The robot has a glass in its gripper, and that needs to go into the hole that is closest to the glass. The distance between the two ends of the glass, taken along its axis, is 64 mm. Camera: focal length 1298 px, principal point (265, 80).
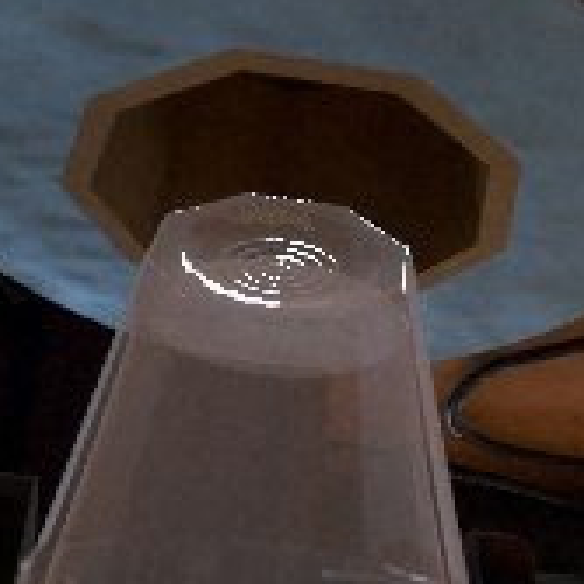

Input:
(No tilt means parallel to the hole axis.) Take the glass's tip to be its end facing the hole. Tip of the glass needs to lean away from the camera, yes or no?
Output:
Yes
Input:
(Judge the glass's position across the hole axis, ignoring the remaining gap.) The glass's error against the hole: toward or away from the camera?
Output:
Away
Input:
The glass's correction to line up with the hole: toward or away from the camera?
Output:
Toward
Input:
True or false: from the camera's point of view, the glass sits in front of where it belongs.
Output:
False
